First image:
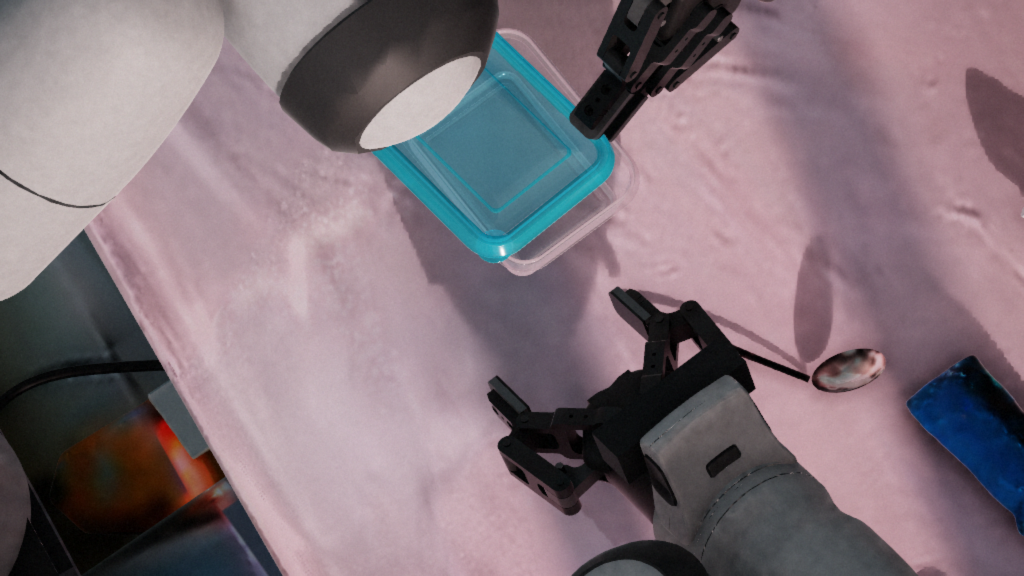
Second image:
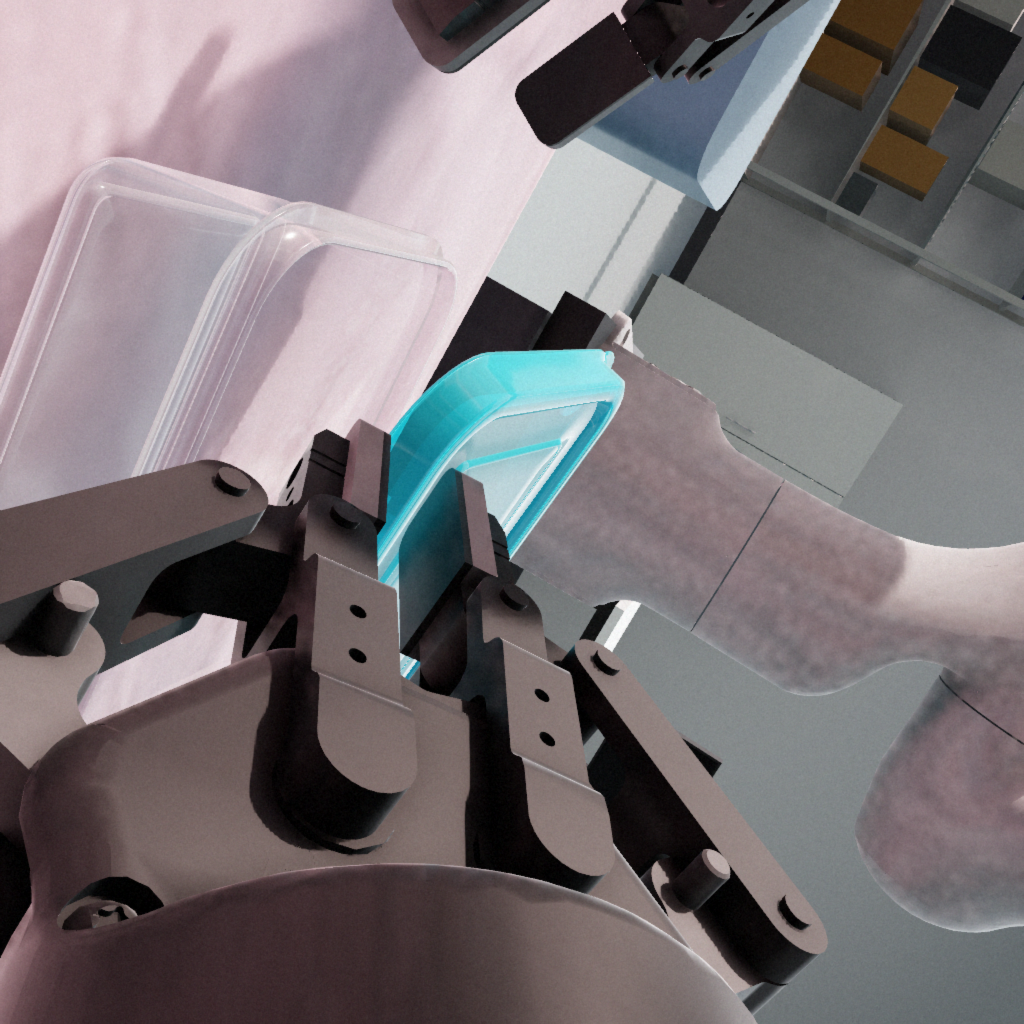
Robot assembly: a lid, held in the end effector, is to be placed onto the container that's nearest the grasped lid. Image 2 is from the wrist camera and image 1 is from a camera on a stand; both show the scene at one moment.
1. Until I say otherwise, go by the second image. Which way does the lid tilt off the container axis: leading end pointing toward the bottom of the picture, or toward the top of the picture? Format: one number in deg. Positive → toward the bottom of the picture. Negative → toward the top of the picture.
-9

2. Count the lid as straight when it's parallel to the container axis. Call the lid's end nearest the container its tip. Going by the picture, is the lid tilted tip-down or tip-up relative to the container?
tip-up

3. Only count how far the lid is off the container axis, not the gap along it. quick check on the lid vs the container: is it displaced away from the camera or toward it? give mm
away from the camera, 23.0 mm

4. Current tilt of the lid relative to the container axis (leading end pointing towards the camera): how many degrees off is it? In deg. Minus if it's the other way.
-1

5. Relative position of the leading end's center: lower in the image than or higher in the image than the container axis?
Lower

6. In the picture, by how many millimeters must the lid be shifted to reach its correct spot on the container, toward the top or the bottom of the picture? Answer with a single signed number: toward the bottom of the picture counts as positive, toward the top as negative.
-0.9 mm

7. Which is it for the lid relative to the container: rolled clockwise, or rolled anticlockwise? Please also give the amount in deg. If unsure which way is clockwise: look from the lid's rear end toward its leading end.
Anticlockwise, 4°

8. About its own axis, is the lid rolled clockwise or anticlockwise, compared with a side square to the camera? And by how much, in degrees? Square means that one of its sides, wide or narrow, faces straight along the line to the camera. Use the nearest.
Anticlockwise, 30°

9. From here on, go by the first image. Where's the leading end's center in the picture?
[479, 136]

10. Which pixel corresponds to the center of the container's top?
[515, 144]

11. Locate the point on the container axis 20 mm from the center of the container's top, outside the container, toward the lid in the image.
[516, 133]

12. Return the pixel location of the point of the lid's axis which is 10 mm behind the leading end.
[479, 127]

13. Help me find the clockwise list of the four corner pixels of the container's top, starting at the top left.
[383, 108], [513, 16], [649, 180], [518, 276]

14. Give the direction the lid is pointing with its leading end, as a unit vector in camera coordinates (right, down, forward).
[-0.01, 0.45, 0.89]

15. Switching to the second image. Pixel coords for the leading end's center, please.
[395, 577]

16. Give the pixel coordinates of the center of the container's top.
[283, 501]

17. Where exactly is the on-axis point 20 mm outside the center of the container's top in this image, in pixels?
[350, 544]

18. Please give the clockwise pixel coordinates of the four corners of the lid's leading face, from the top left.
[439, 353], [623, 348], [370, 703], [125, 849]

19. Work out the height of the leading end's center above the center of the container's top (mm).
28.0 mm

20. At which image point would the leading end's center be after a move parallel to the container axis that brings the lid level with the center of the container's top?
[308, 522]

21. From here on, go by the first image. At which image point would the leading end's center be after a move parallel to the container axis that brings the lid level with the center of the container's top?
[478, 152]
